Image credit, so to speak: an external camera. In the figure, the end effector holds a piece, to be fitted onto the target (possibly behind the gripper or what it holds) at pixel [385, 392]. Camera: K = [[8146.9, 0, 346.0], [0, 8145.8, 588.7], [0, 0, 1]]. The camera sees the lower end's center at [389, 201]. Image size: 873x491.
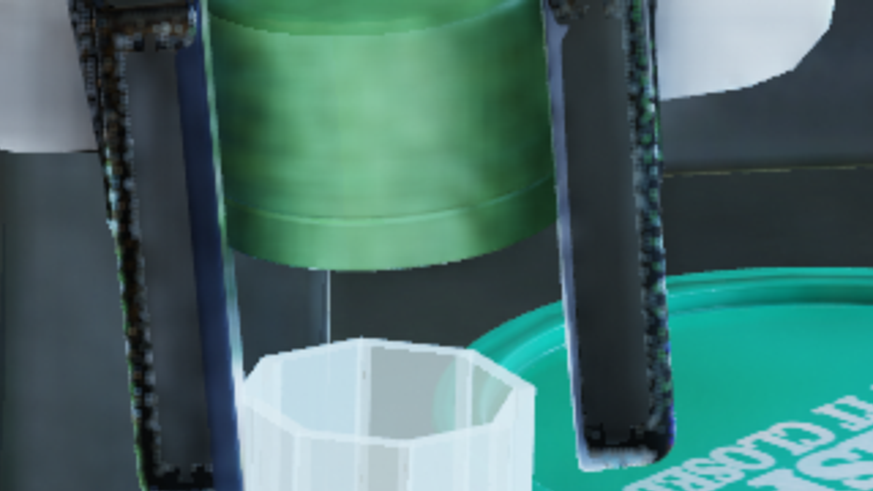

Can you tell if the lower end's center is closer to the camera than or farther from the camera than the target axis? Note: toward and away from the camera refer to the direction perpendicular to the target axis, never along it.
farther

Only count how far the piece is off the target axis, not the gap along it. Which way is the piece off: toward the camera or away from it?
Away from the camera, 3.9 mm.
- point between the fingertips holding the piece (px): [407, 428]
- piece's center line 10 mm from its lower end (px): [378, 64]
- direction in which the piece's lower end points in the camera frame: [0.07, 0.91, 0.40]
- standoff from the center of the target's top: 12.5 mm
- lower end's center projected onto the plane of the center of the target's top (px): [384, 371]
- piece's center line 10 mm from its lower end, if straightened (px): [392, 63]
